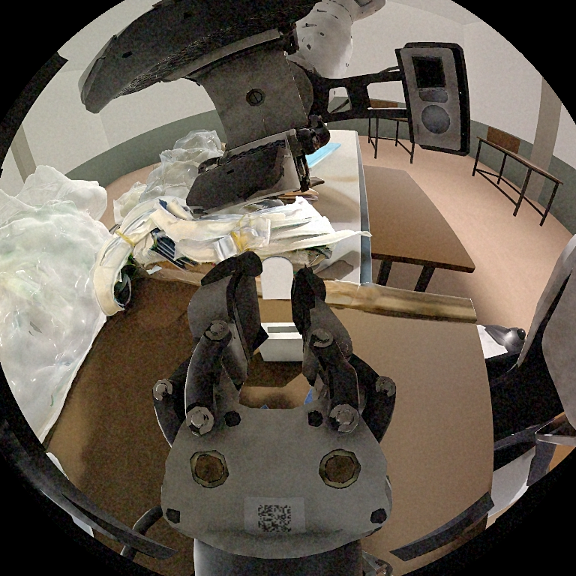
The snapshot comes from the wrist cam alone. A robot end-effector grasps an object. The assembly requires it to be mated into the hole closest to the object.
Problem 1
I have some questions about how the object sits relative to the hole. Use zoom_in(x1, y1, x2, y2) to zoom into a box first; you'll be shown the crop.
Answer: zoom_in(230, 250, 350, 370)
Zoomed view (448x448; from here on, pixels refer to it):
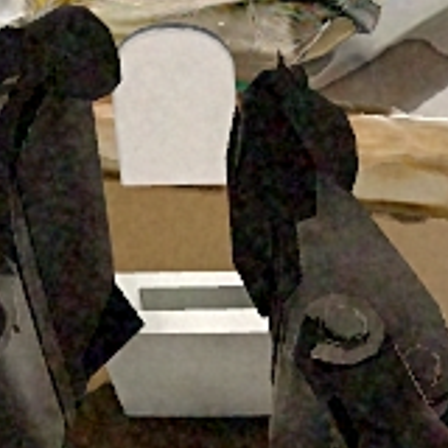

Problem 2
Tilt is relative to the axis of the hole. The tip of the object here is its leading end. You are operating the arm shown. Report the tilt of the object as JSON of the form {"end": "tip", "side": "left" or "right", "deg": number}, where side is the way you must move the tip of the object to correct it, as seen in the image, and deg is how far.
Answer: {"end": "tip", "side": "right", "deg": 4.4}

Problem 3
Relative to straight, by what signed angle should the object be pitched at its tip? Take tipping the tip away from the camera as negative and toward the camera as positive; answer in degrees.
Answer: +6.5°

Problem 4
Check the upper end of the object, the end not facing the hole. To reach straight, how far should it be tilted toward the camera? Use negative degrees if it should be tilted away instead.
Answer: -6.5°

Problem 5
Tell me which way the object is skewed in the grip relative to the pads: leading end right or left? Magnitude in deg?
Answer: left, 0.2 degrees

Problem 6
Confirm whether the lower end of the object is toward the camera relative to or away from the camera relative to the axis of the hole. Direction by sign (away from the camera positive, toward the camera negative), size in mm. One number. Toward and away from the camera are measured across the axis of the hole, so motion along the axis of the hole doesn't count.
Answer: +5.7

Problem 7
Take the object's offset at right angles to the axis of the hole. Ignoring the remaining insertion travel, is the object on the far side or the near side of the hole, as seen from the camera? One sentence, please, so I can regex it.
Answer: It is on the far side.
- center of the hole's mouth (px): [195, 298]
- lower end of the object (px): [178, 181]
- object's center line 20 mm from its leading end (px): [174, 105]
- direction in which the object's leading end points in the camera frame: [-0.01, 0.61, 0.79]
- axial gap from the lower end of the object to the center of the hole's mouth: 27.9 mm
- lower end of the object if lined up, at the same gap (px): [177, 207]
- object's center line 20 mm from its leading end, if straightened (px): [162, 96]
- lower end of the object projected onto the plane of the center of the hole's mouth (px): [196, 273]
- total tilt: 7.9 degrees
